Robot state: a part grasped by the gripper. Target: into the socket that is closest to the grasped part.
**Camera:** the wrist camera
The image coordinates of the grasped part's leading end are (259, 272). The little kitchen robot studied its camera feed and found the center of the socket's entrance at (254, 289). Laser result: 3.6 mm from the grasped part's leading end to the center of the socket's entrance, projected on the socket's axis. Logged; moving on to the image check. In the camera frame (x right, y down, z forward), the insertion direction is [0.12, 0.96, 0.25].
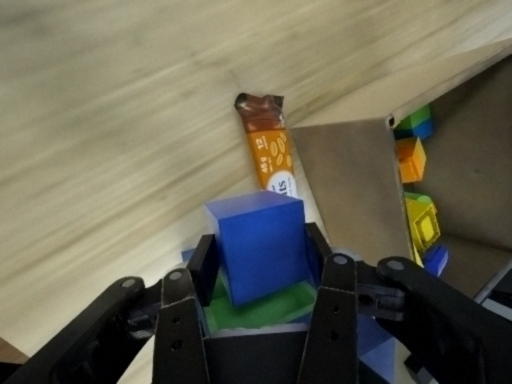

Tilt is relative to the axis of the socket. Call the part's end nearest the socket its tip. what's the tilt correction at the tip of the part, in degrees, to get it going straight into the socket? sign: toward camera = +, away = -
-4°
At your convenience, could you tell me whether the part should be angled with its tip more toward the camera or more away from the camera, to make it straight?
Away
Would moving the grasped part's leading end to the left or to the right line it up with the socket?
left
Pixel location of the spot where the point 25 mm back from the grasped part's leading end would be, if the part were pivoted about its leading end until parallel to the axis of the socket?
(254, 239)
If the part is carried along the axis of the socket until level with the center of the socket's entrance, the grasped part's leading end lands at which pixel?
(259, 277)
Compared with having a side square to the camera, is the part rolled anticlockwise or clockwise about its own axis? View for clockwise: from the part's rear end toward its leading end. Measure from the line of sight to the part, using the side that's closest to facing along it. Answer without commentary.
anticlockwise
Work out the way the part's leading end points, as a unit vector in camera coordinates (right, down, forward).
[0.14, 0.97, 0.18]
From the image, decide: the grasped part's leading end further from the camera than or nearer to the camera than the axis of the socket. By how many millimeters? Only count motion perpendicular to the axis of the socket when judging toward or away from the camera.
further, 12 mm
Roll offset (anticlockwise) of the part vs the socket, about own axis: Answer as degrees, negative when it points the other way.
-1
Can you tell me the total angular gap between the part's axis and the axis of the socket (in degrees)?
4 degrees
